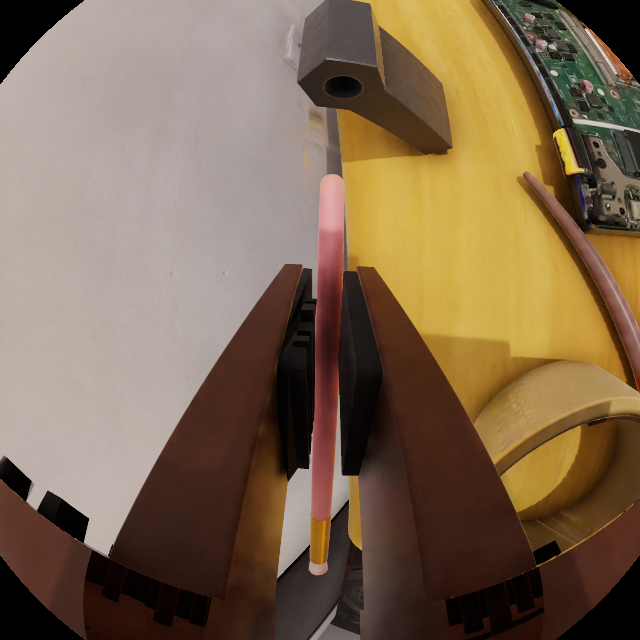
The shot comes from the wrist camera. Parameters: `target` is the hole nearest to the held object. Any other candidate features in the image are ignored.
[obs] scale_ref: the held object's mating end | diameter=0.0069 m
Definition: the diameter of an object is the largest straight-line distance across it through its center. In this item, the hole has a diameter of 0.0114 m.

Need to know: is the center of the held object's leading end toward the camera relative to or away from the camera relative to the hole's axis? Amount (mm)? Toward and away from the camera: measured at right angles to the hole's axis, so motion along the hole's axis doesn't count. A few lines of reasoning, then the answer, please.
Leading end at [332, 176], hole at [343, 87]
Gap along the axis ≈ 30.2 mm
Pushed straight in, it lands at [334, 96]
Its miss has a component of 9.4 px away from the camera
Scale that way ≈ 1.87 px/mm
Offset = 9.4 / 1.87 = 5.0 mm
=> away, 5.0 mm
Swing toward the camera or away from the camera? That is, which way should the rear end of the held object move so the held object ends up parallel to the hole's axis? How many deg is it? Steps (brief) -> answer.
Leading end at [332, 176]
50 mm back along its center line: [327, 351]
If it were straight, that would be at [325, 351]
The difference has a component of 0.5 px toward the camera
At about 0.84 px/mm, that's 0.5 / 0.84 = 0.6 mm
Its rear end leans asin(0.6 / 50) = 1° that way, so its leading end points away from the camera
=> away, 1°
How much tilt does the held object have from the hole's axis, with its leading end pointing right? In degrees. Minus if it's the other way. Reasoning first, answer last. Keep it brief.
Leading end at [332, 176]
50 mm back along its center line: [327, 351]
If it were straight, that would be at [325, 351]
The difference has a component of 2.0 px right
At about 3.58 px/mm, that's 2.0 / 3.58 = 0.6 mm
Its rear end leans asin(0.6 / 50) = 1° that way, so its leading end points left
=> -1
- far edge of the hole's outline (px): [342, 98]
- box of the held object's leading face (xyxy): [321, 171, 343, 180]
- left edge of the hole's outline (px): [324, 87]
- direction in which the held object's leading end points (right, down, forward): [0.03, -0.99, -0.11]
